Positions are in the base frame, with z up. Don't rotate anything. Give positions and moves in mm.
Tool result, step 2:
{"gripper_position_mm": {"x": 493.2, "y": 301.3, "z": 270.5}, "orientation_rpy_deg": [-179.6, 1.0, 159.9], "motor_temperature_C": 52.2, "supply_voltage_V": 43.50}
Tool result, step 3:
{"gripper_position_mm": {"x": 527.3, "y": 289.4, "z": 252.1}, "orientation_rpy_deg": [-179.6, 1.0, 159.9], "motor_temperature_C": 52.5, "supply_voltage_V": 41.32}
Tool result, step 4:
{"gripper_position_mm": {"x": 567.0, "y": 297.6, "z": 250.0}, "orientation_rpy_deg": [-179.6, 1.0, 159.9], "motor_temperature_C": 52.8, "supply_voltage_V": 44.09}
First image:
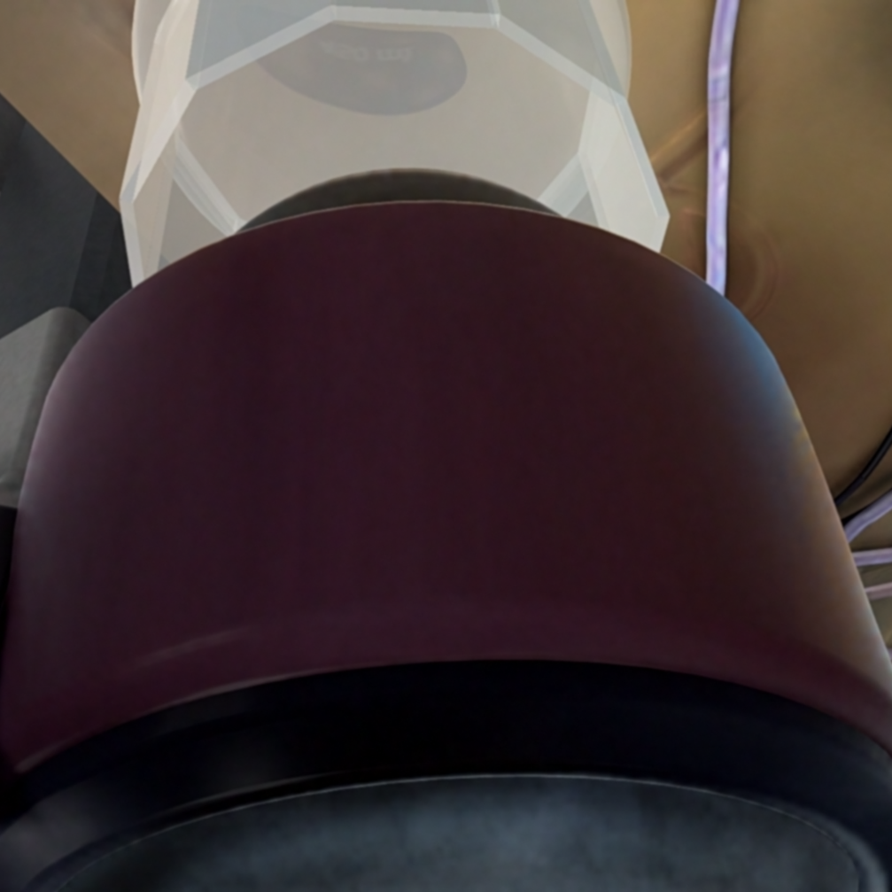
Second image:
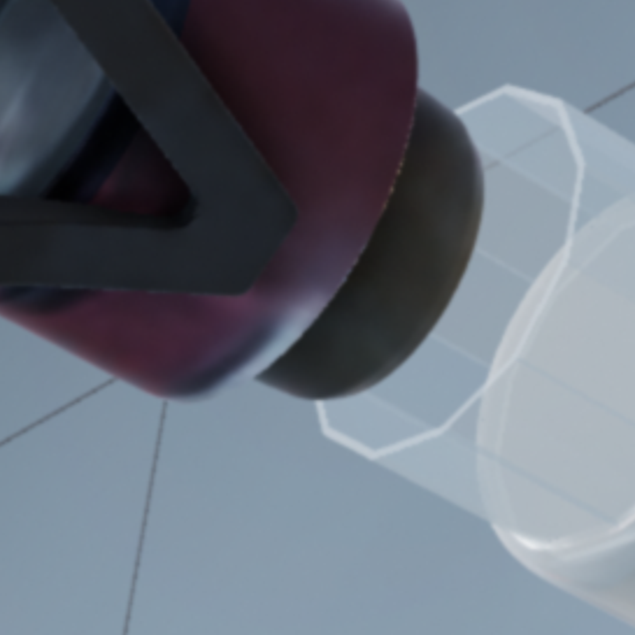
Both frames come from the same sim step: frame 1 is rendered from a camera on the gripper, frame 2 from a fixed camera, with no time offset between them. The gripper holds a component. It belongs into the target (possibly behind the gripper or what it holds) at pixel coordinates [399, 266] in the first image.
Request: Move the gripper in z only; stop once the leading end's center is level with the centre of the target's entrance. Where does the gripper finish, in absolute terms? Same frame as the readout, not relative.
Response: {"x": 567.0, "y": 297.6, "z": 240.8}
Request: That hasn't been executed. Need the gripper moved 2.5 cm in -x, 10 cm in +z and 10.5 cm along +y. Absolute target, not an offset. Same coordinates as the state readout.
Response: {"x": 542.0, "y": 402.6, "z": 350.0}
